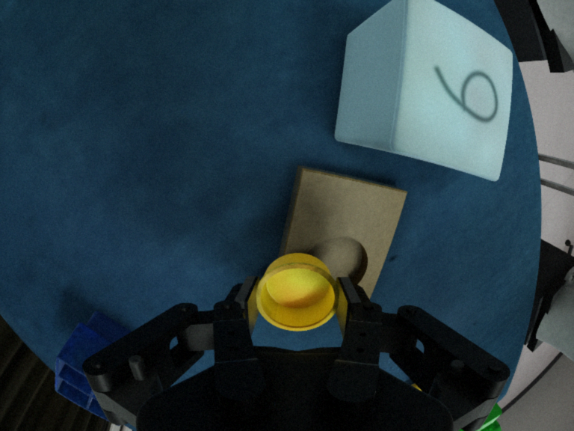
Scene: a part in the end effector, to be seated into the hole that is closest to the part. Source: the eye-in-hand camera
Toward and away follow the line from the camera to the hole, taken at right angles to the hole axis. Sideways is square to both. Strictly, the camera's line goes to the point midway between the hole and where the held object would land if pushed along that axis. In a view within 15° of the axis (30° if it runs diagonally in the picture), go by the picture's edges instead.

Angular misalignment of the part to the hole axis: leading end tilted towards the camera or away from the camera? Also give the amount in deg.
Away, 5 deg

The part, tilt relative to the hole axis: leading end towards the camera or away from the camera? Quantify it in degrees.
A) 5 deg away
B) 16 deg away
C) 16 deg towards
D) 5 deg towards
A

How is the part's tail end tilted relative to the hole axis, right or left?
Left

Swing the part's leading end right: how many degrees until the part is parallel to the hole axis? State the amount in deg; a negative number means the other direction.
-9

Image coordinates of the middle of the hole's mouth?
(335, 268)

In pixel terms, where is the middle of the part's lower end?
(297, 282)

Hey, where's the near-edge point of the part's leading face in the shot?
(284, 254)

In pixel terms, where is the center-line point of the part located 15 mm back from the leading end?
(297, 296)

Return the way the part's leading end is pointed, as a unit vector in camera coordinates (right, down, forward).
[0.04, -0.32, 0.95]

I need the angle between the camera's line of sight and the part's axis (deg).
33 deg

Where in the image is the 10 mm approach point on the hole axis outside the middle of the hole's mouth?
(340, 276)

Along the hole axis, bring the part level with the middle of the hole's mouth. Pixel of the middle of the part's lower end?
(295, 275)
